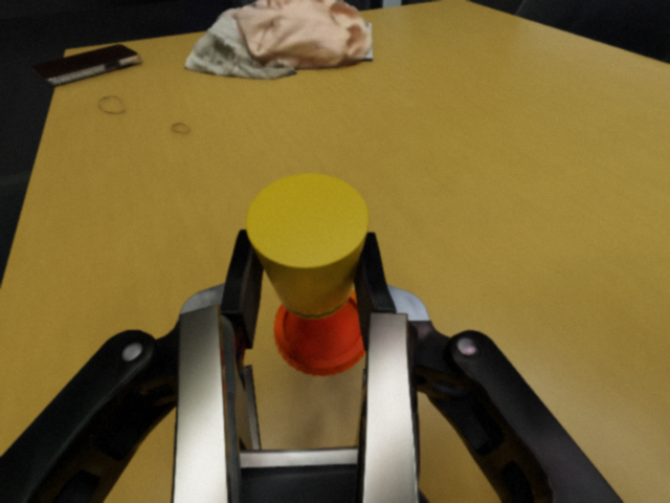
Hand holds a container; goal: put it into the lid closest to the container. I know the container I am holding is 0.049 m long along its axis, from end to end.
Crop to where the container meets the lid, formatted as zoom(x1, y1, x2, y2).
zoom(160, 120, 470, 430)
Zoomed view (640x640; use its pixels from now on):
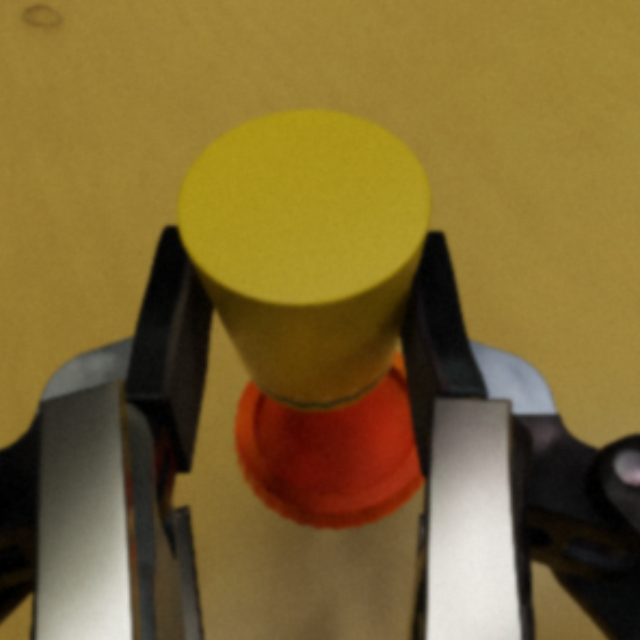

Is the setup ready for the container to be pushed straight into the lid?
No. Tilt the container's rear end 7° further from the camera, pivoting on its leading end. Shift the container 3 mm to the right and 7 mm nearer to the camera. Then guide it straight in.
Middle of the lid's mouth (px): (335, 414)
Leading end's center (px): (318, 340)
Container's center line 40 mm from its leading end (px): (307, 229)
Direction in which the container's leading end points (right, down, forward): [0.00, 0.57, 0.82]
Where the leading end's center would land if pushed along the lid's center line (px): (323, 389)
